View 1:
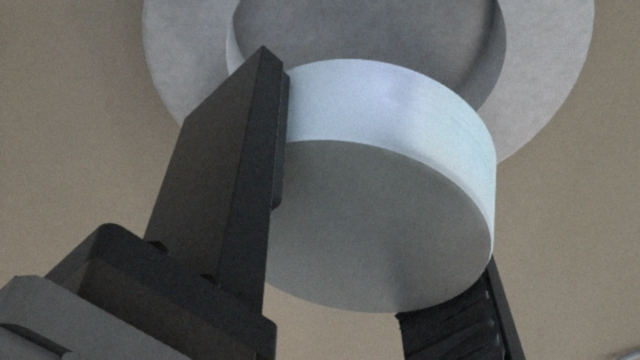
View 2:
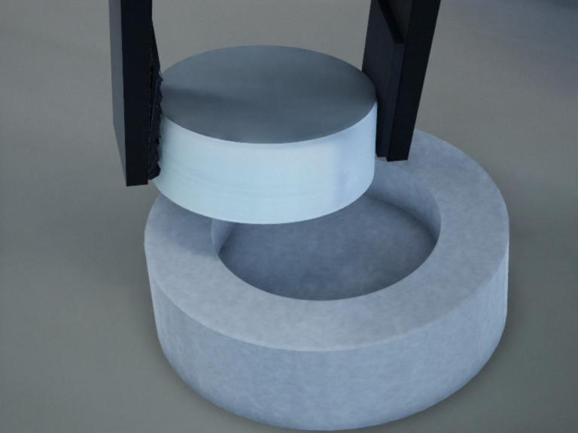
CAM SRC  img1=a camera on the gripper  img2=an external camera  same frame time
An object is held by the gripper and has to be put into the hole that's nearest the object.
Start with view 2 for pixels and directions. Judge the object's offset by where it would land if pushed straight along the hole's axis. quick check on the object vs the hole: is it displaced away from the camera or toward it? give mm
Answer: away from the camera, 12.7 mm
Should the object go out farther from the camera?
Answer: No
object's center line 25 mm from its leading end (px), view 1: (347, 235)
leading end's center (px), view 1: (362, 161)
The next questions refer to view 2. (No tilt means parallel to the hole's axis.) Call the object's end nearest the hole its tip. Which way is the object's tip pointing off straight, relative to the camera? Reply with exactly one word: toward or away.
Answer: toward
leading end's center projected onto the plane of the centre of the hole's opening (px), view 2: (265, 202)
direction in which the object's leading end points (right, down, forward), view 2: [-0.02, 0.86, 0.50]
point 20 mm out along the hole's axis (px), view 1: (367, 116)
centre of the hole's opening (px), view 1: (364, 63)
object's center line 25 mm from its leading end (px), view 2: (263, 95)
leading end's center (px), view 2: (262, 168)
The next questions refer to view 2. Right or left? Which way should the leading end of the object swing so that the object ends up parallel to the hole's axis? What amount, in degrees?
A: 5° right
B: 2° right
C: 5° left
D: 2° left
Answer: A
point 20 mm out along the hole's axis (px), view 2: (322, 172)
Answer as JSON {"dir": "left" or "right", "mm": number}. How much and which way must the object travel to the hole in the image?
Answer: {"dir": "right", "mm": 18.3}
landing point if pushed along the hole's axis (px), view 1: (360, 126)
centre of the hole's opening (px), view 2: (325, 223)
